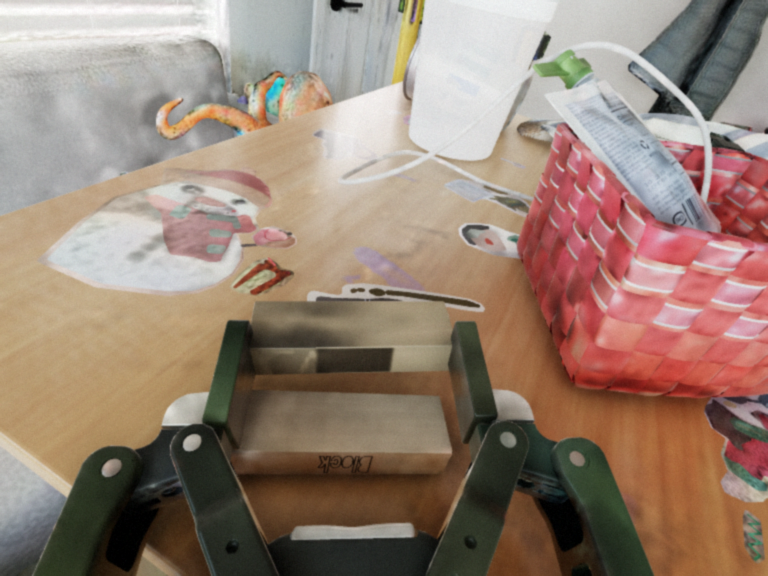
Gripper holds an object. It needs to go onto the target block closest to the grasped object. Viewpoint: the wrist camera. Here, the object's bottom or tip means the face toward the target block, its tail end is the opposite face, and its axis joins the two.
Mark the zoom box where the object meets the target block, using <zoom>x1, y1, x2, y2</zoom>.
<zoom>200, 226, 550, 576</zoom>
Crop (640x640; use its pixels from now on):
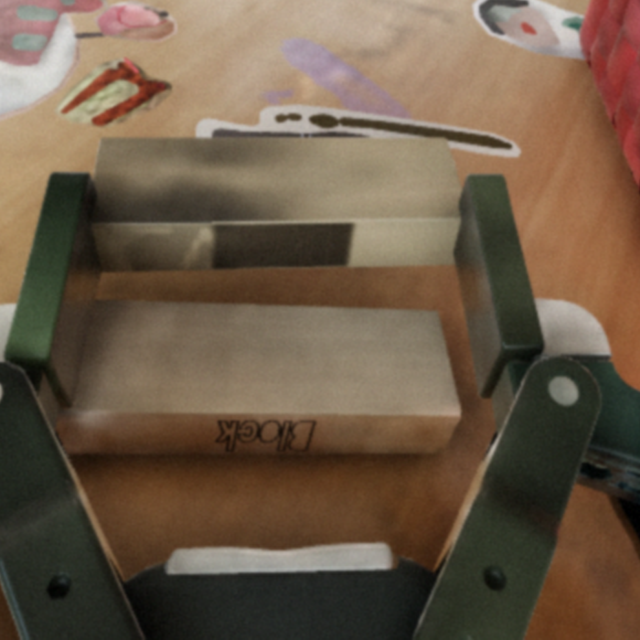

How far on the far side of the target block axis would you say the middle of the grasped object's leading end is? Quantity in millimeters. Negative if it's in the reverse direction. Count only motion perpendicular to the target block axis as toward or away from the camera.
28

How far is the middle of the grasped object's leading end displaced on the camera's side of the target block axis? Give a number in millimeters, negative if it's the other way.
-28

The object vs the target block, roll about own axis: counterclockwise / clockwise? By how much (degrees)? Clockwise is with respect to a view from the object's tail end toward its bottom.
counterclockwise, 1°

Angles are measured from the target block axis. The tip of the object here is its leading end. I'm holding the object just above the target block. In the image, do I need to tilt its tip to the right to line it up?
No

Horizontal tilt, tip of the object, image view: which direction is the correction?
Left

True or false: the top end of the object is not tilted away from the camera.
True

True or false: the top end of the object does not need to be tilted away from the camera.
False

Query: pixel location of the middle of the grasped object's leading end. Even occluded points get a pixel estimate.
(278, 225)

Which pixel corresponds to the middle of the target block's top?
(265, 355)

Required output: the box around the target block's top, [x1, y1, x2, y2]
[48, 295, 465, 417]

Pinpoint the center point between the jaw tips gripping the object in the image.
(283, 168)

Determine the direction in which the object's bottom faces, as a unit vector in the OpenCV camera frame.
[-0.09, 0.76, 0.64]

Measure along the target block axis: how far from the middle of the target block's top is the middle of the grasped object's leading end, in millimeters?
6 mm

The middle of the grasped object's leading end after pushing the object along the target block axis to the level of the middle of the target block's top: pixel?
(274, 244)
